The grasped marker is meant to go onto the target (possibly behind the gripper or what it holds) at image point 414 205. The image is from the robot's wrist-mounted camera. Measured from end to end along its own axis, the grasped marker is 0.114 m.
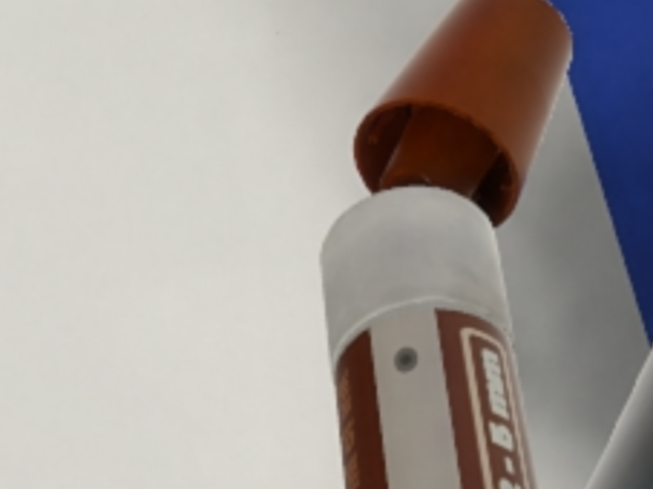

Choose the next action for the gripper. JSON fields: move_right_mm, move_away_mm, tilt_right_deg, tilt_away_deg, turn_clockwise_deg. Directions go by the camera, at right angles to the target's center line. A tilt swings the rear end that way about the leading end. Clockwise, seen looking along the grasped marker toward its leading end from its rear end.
{"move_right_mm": -1.7, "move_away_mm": 1.0, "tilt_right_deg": -25, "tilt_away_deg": 12, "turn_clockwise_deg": 0}
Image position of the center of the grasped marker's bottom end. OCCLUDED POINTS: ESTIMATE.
x=407, y=251
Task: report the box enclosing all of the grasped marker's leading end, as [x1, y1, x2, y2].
[319, 184, 495, 314]
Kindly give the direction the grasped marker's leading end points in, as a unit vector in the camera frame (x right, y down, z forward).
[-0.01, -0.77, 0.63]
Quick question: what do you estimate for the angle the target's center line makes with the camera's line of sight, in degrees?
48 degrees
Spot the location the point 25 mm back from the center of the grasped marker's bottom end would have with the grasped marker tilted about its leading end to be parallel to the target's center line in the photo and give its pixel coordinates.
x=309, y=425
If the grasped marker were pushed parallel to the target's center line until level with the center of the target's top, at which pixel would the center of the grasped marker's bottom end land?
x=432, y=207
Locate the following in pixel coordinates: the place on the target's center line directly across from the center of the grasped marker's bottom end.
x=389, y=249
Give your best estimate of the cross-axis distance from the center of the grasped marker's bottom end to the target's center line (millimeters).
2.0 mm
